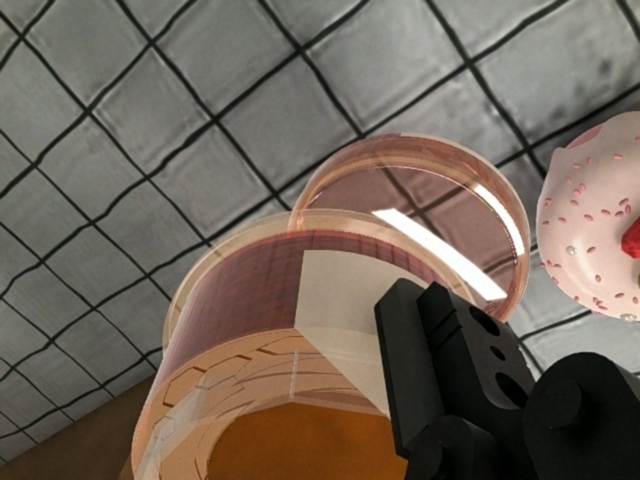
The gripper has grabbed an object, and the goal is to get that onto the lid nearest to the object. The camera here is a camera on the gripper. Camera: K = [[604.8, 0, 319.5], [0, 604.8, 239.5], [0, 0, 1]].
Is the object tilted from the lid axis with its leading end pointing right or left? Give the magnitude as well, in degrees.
11.4 degrees left
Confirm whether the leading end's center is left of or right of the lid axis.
left
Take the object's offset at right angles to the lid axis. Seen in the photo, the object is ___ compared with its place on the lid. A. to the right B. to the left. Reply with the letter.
B
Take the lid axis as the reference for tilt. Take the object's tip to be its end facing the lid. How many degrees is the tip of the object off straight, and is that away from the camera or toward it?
9.0°, away from the camera
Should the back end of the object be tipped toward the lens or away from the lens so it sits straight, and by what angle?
Away from the lens, 9.0°
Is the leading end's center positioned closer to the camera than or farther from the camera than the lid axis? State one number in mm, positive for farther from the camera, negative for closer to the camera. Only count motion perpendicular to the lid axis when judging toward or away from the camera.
8.2
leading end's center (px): [324, 347]
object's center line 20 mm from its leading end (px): [321, 397]
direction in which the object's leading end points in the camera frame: [0.04, -0.45, 0.89]
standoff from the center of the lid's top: 35.1 mm
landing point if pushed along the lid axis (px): [353, 273]
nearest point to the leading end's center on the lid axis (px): [378, 342]
